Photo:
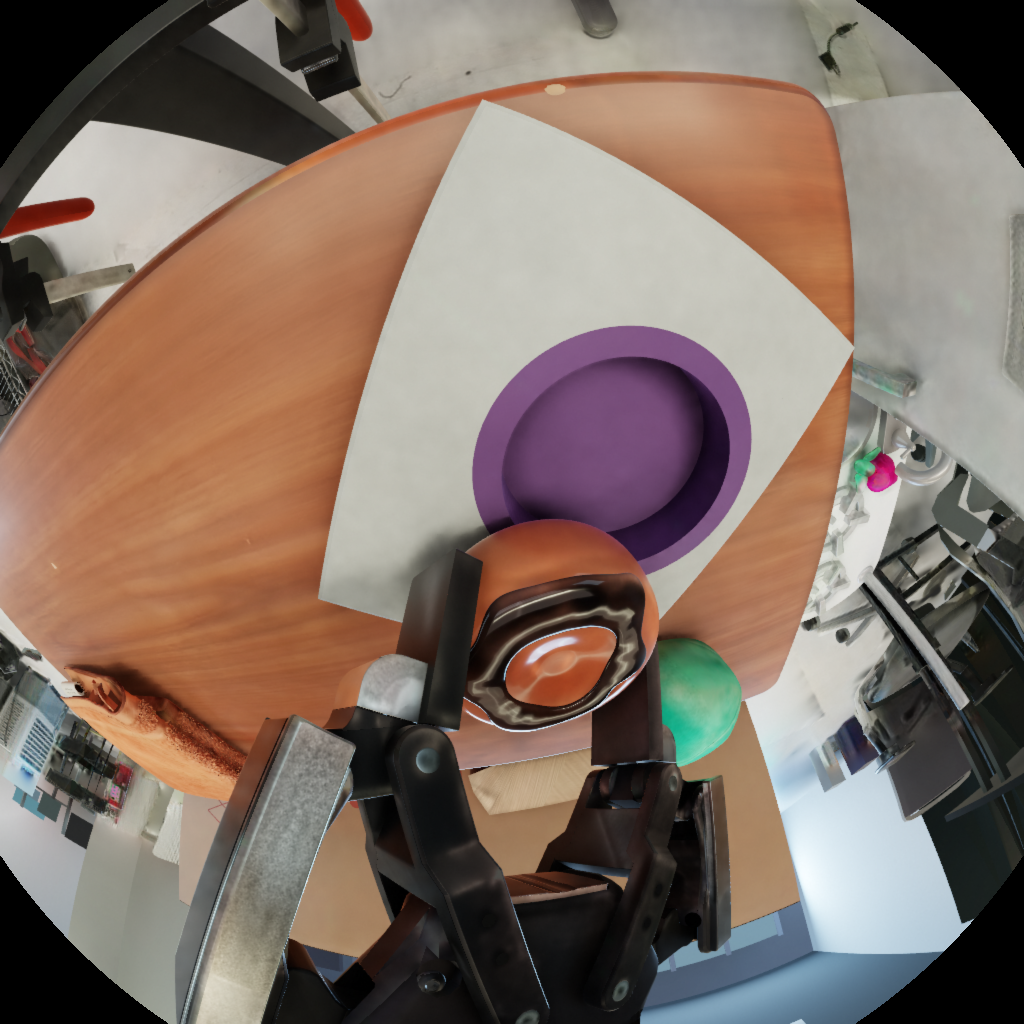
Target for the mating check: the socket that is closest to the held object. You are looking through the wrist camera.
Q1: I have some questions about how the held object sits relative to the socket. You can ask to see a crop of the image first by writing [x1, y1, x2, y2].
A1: [300, 190, 890, 780]
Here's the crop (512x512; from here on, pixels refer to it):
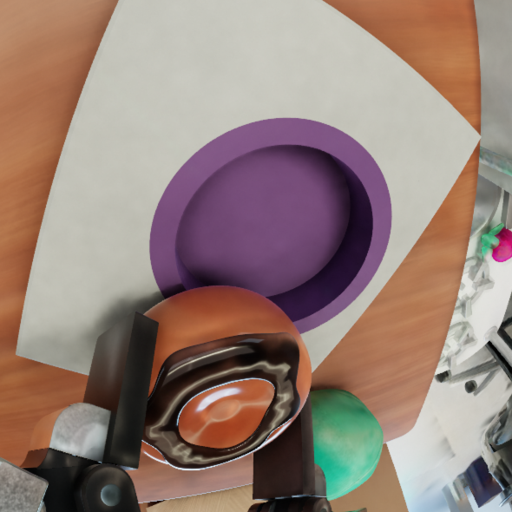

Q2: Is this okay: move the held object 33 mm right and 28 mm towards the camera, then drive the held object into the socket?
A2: No. Swing the held object's tail end 11° left and 3° away from the camera, pivoting on its leading end. Then make that move, and guide it straight in.

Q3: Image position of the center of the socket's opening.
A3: (280, 248)

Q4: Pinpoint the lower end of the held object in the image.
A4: (202, 360)

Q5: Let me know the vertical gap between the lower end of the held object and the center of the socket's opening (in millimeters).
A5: 8 mm

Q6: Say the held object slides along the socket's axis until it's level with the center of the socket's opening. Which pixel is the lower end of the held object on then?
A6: (200, 344)

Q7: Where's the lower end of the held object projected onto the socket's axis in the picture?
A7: (288, 261)

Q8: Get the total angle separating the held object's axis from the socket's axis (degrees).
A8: 11°
